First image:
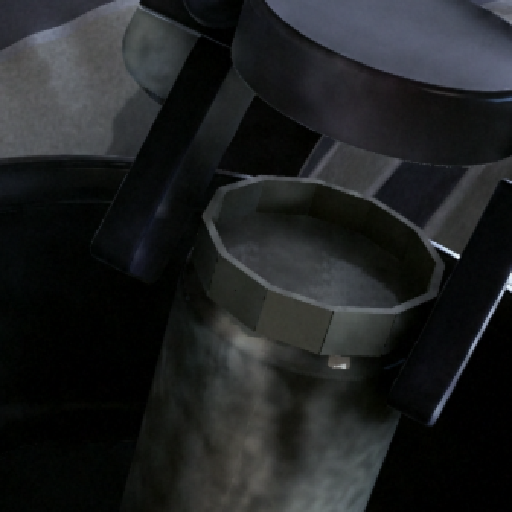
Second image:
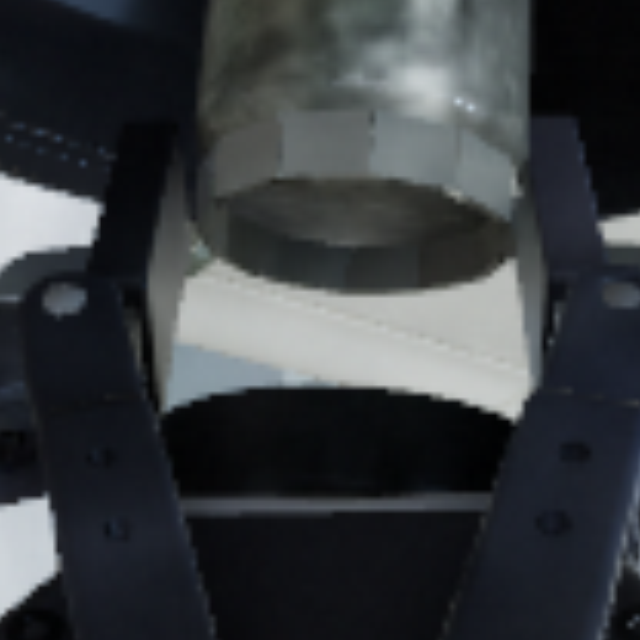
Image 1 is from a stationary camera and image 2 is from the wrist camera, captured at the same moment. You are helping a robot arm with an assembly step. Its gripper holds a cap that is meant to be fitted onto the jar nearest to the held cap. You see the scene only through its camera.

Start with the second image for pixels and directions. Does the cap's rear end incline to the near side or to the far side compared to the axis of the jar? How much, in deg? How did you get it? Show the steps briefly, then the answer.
If it were straight, the cap would be seen about 76° from end-on
It's seen about 73° from end-on
Its rear end leans 76 - 73 = 3° to the near side, so its leading end points to the far side
Answer: 3° to the near side
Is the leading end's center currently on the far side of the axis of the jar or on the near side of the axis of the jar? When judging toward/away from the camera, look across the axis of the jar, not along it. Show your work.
The second image: leading end at [347, 447], jar at [356, 241]
The first image: leading end at [377, 90], jar at [324, 240]
Let g be the gap along the axis, d the offset away from the second image's camera, and s the offset to the right in the second image
s ≈ 0.3 mm
In the second image it looks 23.2 mm out along the axis: 0.93 g + 0.37 d = 23.2
In the first image it looks 23.1 mm out along the axis: 0.87 g - 0.48 d - 0.12 s = 23.1
Solving: g = 25.6 mm, d = -1.7 mm
Answer: Near side
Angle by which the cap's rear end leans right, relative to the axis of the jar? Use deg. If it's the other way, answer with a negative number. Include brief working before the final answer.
Leading end at [347, 447]
10 mm back along its center line: [342, 533]
If it were straight, that would be at [342, 534]
The difference has a component of 0.7 px right
At about 8.99 px/mm, that's 0.7 / 8.99 = 0.1 mm
Its rear end leans asin(0.1 / 10) = 1° that way, so its leading end points left
Answer: 1
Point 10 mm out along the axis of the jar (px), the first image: [342, 185]
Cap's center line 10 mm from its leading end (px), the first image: [399, 28]
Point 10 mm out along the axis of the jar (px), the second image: [352, 320]
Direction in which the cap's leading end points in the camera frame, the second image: [0.07, -0.96, 0.28]
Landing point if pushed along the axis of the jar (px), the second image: [359, 236]
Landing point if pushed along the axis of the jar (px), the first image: [330, 237]
